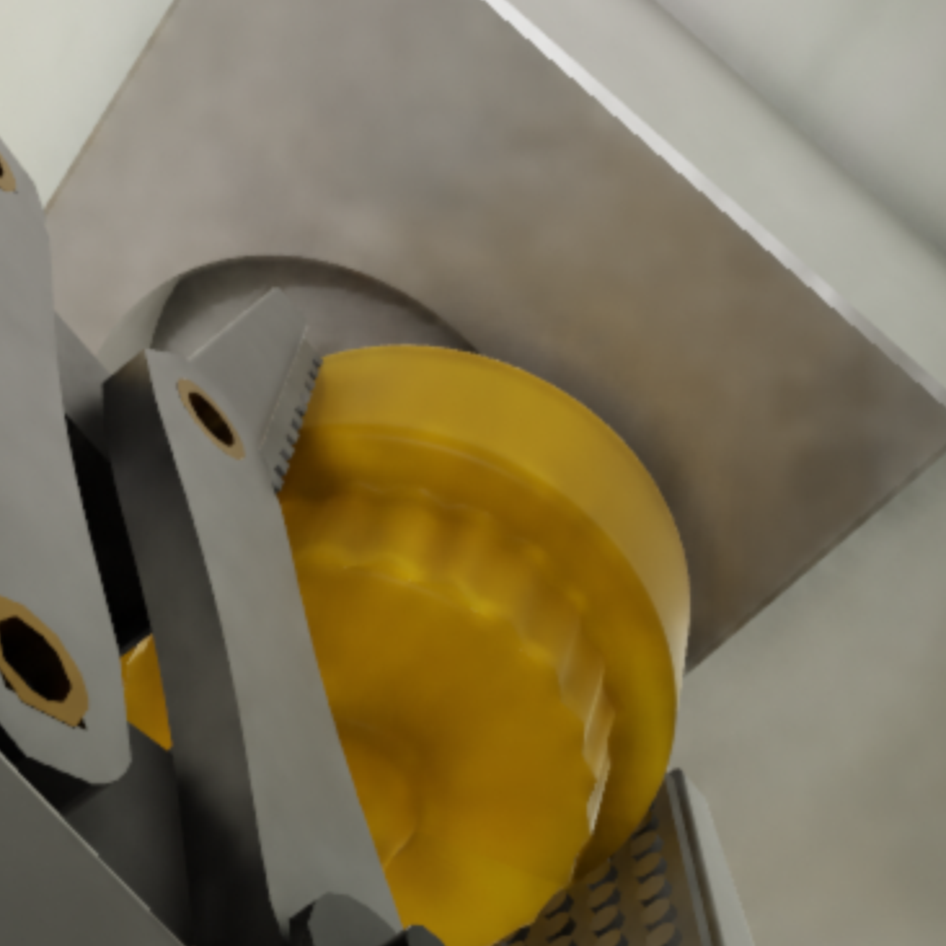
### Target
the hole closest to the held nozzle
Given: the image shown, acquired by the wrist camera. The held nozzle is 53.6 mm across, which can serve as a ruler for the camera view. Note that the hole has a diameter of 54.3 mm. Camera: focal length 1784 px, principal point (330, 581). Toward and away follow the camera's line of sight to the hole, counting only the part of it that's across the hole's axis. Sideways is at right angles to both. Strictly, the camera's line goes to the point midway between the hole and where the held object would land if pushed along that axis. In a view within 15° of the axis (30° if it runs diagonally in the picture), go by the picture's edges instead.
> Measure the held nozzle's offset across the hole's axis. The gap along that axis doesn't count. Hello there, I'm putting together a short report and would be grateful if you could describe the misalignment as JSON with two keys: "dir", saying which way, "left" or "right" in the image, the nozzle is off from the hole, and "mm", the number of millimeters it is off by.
{"dir": "right", "mm": 15}
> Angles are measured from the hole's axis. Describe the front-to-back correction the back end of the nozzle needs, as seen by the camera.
Leaning away from the camera
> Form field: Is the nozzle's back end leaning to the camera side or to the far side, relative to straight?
The back end leans 5° to the camera side.
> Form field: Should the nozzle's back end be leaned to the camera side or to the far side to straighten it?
The back end should be leaned 5° to the far side.
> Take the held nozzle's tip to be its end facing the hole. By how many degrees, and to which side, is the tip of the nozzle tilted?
6° to the left
